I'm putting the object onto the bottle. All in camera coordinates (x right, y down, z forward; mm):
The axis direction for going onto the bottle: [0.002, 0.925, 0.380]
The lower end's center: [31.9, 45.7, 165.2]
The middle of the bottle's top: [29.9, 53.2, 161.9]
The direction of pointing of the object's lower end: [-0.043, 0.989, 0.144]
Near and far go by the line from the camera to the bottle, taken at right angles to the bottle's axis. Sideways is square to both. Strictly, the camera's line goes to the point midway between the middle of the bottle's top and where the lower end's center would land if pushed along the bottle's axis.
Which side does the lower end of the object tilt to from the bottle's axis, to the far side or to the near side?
Near side

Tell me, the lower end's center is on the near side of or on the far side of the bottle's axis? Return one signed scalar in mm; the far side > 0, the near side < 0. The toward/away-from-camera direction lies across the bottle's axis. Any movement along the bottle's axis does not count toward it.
6

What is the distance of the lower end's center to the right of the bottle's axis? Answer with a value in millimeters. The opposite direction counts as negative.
1
